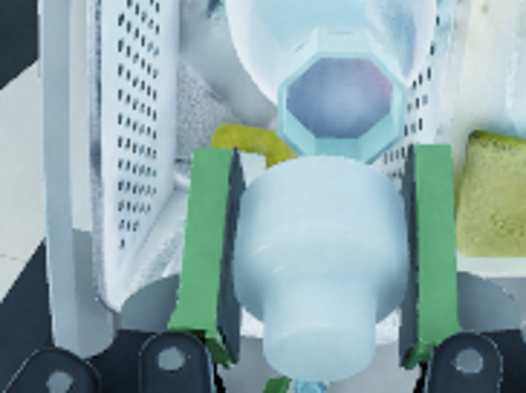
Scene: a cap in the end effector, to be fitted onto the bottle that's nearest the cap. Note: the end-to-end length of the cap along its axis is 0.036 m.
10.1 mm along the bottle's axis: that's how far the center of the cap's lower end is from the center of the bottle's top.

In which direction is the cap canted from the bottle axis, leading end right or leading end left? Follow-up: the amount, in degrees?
Right, 1 degree

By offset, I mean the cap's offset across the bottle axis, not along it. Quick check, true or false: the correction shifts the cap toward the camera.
True

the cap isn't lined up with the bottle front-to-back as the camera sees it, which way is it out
back, away from the camera

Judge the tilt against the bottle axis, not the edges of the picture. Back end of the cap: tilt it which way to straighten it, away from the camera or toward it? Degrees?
Toward the camera, 11°
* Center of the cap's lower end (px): (321, 215)
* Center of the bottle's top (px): (342, 113)
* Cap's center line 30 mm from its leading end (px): (319, 330)
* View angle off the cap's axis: 44 degrees
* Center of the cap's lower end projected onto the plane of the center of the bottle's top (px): (321, 191)
